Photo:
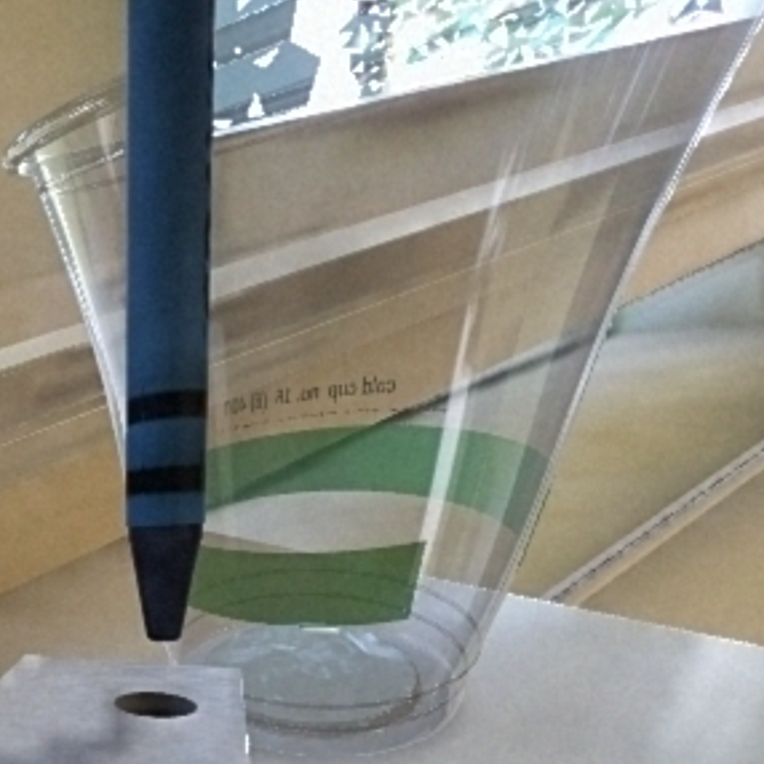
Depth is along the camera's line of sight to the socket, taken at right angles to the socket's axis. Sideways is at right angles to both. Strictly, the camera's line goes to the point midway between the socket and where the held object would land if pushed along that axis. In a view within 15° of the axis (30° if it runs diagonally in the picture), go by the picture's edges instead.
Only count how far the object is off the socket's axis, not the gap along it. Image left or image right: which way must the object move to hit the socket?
Image left
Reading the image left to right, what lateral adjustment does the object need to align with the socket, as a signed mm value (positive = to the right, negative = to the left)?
-0.7 mm
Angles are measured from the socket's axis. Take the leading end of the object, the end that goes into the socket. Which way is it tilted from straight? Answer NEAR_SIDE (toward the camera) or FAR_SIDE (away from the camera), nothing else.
NEAR_SIDE
